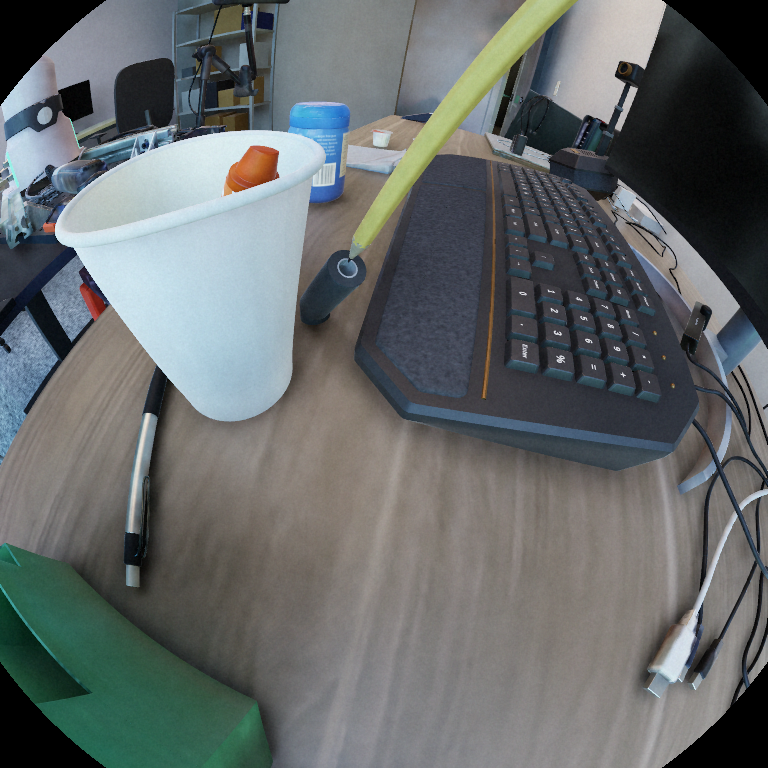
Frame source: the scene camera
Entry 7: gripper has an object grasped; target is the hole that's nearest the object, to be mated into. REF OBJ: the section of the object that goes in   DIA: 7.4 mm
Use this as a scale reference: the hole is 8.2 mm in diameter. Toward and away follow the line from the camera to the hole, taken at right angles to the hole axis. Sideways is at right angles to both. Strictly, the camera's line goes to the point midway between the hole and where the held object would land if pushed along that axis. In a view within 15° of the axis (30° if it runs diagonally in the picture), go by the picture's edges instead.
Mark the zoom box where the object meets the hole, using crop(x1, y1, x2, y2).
crop(310, 190, 410, 290)
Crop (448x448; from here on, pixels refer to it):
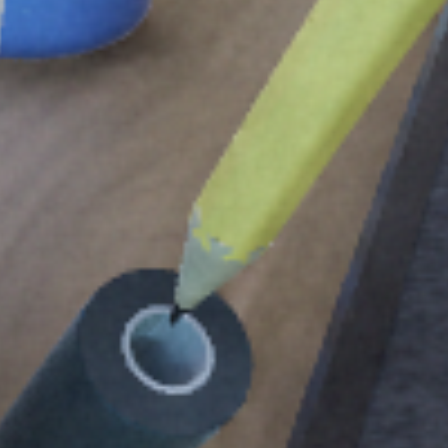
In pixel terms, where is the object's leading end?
x=171, y=322
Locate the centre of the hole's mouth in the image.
x=168, y=349
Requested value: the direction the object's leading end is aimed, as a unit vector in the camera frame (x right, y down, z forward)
[-0.41, 0.21, 0.89]
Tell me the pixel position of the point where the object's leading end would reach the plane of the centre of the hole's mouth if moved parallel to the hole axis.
x=146, y=350
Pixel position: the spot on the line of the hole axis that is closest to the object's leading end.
x=194, y=321
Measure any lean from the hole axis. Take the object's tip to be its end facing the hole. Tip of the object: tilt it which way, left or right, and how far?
6.3° to the left
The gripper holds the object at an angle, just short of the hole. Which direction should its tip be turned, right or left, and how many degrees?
Left, 6.3 degrees
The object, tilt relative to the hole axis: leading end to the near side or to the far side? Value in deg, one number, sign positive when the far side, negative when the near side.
-3.0
